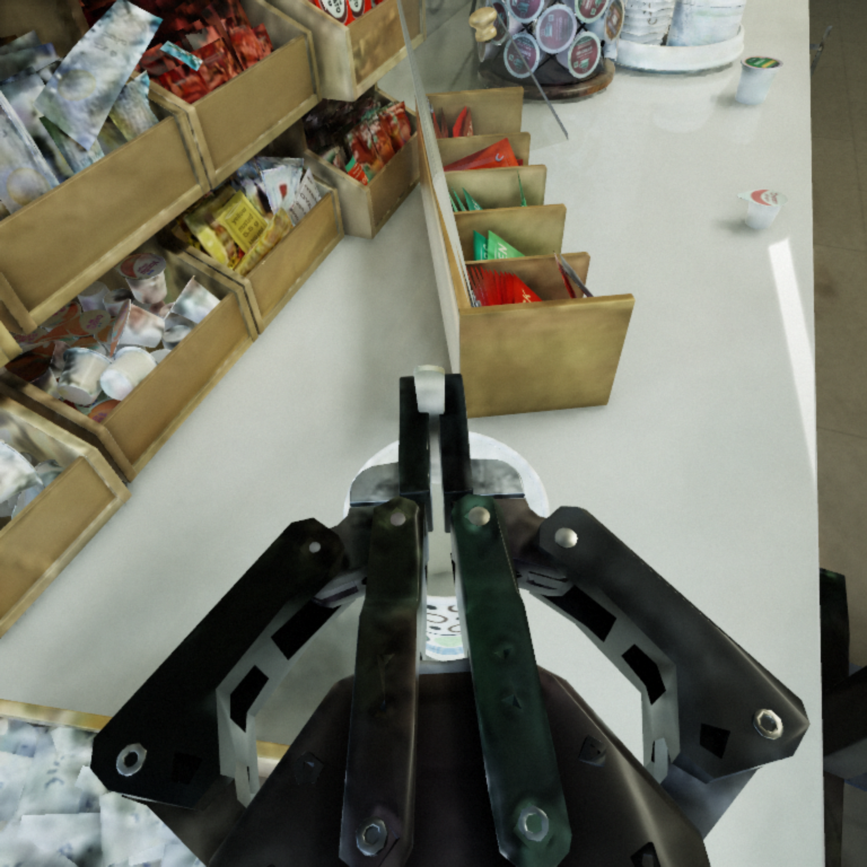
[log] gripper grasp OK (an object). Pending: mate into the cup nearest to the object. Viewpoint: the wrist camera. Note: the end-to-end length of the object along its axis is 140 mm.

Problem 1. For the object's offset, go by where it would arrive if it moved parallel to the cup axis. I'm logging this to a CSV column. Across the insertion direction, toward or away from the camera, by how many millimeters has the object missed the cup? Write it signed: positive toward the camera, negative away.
-10.5
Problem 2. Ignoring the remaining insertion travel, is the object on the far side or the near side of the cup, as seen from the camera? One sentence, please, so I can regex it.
It is on the far side.
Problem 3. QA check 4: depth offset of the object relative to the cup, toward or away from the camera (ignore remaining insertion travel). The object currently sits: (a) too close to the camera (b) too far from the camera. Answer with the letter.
b
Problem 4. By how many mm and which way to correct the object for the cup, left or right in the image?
3.9 mm right
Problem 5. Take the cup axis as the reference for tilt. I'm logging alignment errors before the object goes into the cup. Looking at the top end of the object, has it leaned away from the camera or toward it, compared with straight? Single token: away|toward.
toward
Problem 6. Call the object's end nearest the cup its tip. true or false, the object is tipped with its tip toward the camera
false
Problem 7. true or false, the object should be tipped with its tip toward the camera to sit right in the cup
true
